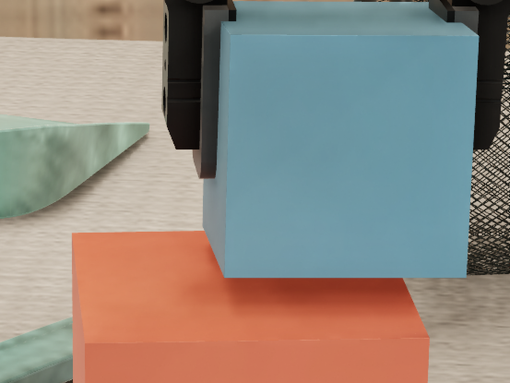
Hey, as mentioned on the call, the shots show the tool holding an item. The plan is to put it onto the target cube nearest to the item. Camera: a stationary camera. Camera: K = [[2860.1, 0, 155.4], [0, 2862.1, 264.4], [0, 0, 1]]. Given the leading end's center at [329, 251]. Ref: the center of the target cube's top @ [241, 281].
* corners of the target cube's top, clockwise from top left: [69, 232], [381, 227], [431, 335], [83, 341]
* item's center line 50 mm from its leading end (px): [336, 17]
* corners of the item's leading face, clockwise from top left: [201, 226], [425, 226], [466, 278], [224, 278]
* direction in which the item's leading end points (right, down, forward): [-0.02, 0.97, 0.22]
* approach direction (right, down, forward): [-0.01, 0.95, 0.33]
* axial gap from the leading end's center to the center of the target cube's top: 5.7 mm
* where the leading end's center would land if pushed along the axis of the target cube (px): [328, 276]
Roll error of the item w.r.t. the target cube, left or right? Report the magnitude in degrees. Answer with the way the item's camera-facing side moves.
0 deg
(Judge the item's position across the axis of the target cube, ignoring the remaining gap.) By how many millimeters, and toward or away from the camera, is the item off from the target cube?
4.3 mm away from the camera.
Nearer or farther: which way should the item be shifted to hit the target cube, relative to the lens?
Nearer
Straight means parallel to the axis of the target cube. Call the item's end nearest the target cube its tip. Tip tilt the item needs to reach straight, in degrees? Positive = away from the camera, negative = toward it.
+6°
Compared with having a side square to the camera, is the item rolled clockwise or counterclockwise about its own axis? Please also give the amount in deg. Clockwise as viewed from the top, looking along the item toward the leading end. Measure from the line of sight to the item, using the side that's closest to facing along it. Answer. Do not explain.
counterclockwise, 8 deg
